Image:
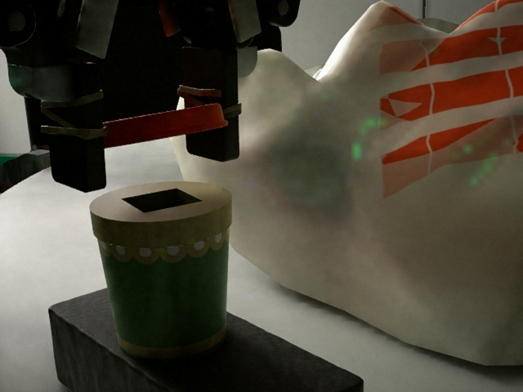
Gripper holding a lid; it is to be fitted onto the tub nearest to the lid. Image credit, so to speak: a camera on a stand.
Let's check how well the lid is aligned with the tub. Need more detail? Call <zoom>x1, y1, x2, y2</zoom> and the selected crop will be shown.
<zoom>0, 70, 280, 350</zoom>
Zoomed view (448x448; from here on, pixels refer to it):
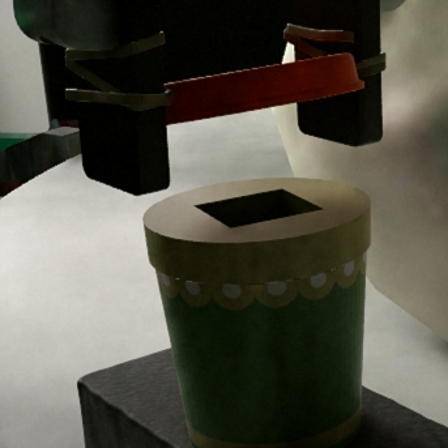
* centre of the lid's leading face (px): (239, 109)
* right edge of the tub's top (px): (370, 196)
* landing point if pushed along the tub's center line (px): (247, 202)
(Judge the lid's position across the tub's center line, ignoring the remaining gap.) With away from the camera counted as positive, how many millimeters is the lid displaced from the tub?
3.8 mm
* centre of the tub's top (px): (257, 206)
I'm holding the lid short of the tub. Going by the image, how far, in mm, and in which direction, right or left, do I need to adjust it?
1.9 mm, right
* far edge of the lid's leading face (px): (241, 105)
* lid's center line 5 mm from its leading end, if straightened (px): (237, 85)
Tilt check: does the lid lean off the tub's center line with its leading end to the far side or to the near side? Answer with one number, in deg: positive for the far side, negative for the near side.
-10
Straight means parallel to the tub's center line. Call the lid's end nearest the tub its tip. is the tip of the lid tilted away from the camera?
no
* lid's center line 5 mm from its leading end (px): (234, 85)
